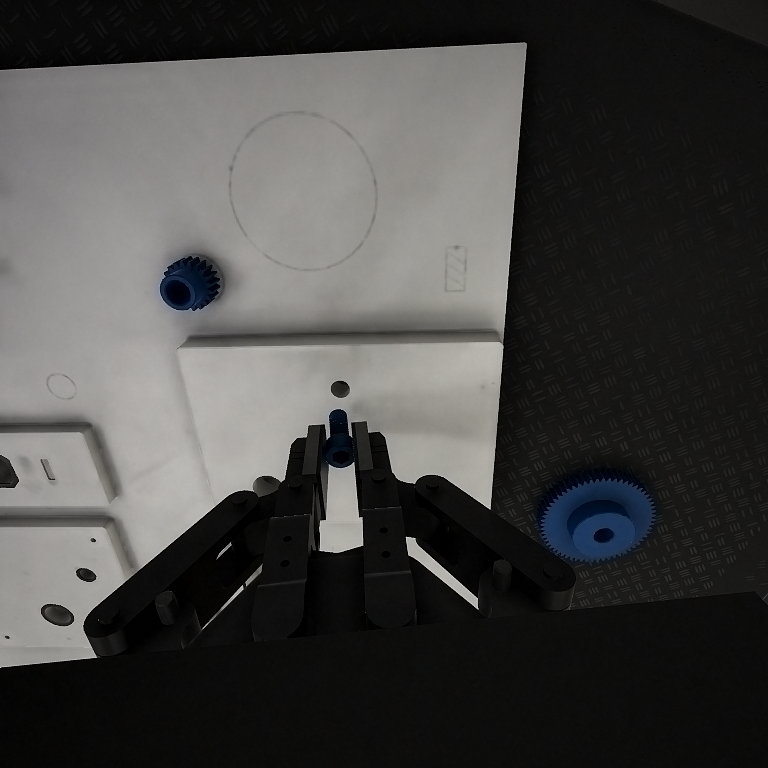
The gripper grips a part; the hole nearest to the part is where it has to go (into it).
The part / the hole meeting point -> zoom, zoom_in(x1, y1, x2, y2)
zoom_in(270, 350, 400, 480)
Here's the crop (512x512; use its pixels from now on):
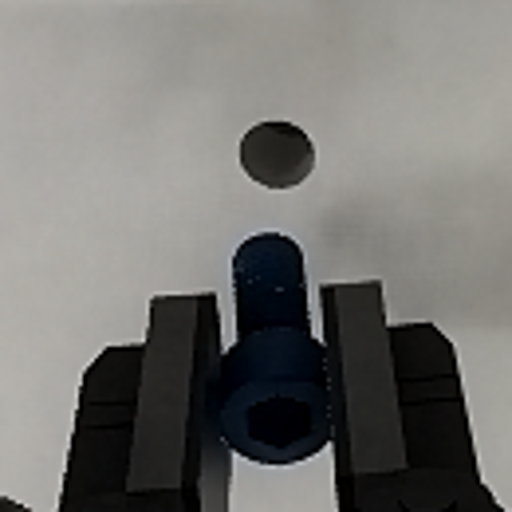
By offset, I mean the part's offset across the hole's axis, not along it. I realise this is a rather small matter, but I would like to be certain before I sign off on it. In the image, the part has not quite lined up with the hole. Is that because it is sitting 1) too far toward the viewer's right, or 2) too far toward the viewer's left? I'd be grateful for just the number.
1
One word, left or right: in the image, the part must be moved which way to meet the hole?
left
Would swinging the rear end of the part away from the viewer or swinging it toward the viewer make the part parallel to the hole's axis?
Toward
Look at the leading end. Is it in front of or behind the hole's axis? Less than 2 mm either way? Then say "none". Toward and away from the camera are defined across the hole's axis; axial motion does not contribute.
Behind
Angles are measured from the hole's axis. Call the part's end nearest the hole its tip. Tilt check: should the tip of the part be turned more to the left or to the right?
right
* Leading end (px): (267, 258)
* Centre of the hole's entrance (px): (277, 155)
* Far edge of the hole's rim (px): (268, 187)
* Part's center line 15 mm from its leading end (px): (273, 339)
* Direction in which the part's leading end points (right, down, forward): [-0.12, -0.55, 0.83]
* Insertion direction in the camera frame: [0.04, -0.45, 0.89]
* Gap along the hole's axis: 10 mm
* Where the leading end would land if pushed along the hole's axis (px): (277, 219)
